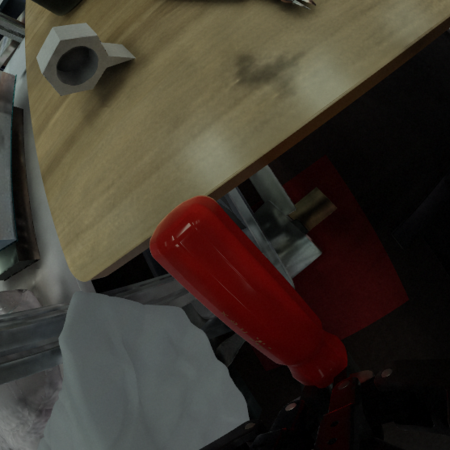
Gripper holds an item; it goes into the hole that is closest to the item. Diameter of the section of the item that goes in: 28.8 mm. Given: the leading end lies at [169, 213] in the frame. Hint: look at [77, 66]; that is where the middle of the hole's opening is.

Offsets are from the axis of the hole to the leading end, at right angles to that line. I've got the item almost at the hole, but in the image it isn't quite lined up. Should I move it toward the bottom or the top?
bottom

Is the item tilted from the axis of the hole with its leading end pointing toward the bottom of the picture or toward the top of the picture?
Up

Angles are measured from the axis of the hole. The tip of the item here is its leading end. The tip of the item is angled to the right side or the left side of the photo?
It is angled to the left side.

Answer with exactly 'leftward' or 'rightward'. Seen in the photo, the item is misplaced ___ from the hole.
leftward
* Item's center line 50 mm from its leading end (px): [259, 304]
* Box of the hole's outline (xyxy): [56, 46, 98, 85]
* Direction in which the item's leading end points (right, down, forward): [-0.67, -0.74, -0.12]
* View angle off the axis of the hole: 31°
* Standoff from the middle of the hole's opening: 127 mm
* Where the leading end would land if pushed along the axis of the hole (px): [66, 52]
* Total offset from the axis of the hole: 14 mm
